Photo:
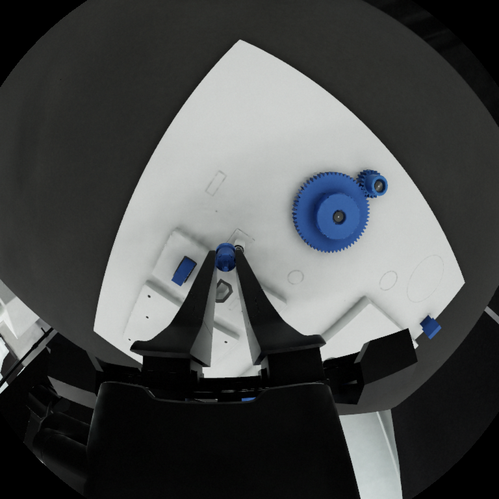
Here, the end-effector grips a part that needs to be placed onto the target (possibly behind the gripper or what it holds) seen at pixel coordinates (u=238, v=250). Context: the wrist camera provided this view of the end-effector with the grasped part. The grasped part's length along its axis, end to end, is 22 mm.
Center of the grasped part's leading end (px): [226, 251]
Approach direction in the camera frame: [0.04, -0.37, 0.93]
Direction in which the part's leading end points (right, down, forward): [-0.09, -0.47, 0.88]
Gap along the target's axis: 5.6 mm
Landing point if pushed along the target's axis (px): [227, 248]

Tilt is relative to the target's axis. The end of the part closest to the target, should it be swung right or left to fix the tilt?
It should be swung right.

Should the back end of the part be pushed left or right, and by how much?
Left, 9°

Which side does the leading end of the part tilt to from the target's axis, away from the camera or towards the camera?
Towards

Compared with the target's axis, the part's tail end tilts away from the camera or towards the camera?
Away
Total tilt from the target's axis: 10 degrees
